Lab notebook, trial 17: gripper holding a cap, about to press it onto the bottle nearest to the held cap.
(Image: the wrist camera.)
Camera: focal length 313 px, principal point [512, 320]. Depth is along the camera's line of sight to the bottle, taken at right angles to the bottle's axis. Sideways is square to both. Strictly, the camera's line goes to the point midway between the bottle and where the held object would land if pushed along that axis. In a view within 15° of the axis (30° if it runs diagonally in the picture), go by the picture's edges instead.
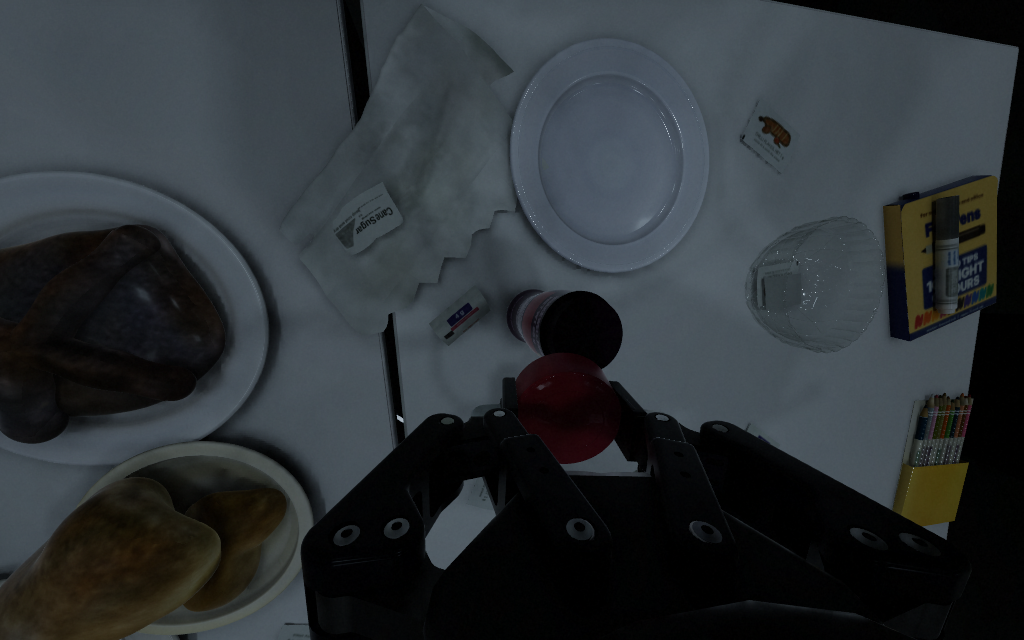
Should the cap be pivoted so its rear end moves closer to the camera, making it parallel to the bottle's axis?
No
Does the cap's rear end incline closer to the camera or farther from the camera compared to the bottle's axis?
Closer
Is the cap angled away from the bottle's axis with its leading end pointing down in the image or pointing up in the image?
Up
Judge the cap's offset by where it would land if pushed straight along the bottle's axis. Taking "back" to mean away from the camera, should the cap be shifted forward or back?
back
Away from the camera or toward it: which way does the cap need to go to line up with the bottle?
away
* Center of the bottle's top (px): [588, 336]
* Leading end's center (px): [560, 396]
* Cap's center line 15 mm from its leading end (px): [565, 414]
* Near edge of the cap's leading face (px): [520, 372]
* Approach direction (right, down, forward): [-0.23, -0.12, 0.97]
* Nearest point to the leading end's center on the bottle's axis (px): [600, 340]
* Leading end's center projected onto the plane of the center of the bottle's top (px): [551, 388]
